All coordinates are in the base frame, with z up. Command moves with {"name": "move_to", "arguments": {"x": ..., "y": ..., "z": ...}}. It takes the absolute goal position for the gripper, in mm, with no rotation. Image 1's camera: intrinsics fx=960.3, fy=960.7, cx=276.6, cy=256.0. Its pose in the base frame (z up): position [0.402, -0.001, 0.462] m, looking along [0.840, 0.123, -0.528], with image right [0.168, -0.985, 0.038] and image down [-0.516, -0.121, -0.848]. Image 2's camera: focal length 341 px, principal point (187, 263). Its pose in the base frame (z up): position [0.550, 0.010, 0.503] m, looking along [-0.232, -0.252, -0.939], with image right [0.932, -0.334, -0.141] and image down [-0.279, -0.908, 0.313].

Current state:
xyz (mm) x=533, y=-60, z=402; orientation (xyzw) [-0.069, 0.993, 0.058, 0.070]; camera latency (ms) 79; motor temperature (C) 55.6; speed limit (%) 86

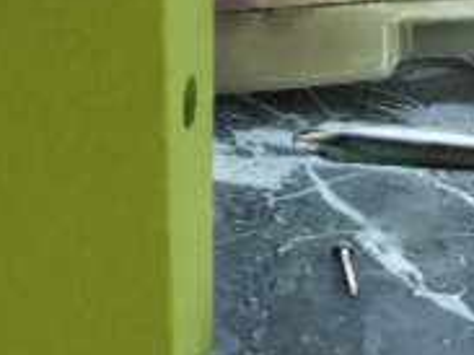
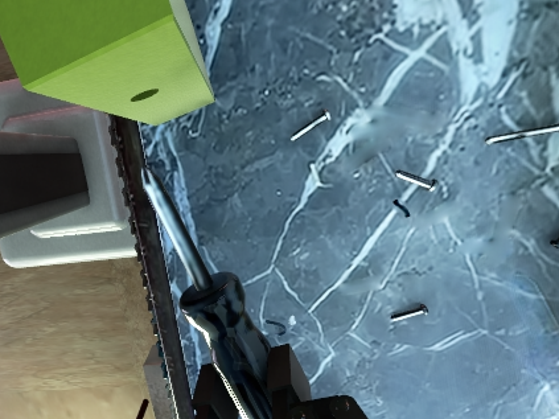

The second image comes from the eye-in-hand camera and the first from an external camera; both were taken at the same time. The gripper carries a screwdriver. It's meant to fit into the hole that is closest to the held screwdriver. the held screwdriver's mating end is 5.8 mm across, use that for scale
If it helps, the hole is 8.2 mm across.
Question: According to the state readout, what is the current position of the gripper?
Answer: x=533, y=-60, z=402
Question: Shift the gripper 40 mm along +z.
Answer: {"name": "move_to", "arguments": {"x": 533, "y": -60, "z": 442}}
